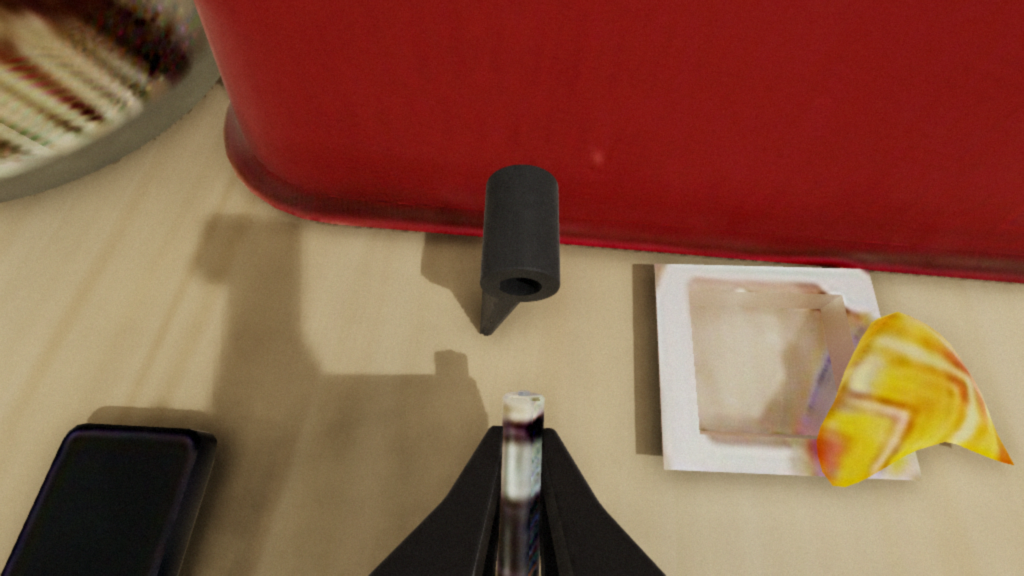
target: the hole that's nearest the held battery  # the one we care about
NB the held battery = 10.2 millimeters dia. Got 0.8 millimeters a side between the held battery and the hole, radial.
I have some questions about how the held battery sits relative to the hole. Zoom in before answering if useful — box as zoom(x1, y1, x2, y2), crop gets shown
zoom(340, 216, 700, 576)
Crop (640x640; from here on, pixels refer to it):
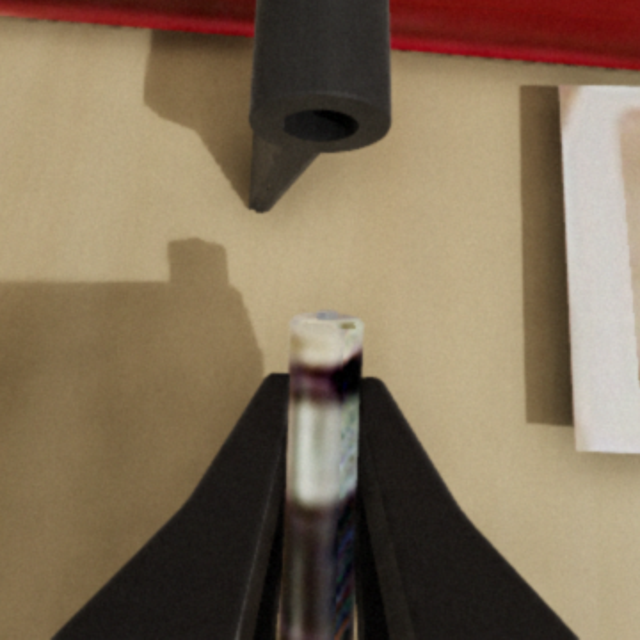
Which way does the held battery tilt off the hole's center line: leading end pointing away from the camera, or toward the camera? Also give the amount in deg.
toward, 20.2 deg
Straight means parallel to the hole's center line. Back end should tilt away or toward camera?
toward
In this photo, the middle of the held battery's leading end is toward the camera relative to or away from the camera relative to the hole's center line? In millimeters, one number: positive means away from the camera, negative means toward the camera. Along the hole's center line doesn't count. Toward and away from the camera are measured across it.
-0.3
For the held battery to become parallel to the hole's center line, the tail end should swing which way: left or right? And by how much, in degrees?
right, 0.8 deg
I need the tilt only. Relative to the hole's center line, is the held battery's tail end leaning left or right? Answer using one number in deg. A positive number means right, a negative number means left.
-0.8
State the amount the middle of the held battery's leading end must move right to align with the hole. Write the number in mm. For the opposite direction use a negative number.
-1.5
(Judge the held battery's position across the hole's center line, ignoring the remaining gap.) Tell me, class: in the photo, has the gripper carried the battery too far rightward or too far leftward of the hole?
It has carried it too far rightward.
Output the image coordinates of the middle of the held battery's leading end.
(326, 311)
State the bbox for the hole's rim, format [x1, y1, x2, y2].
[281, 109, 358, 141]
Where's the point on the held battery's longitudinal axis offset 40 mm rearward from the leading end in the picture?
(317, 610)
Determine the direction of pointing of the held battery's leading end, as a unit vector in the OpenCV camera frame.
[0.04, -1.00, 0.07]
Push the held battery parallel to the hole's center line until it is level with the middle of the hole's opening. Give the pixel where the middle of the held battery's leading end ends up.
(329, 125)
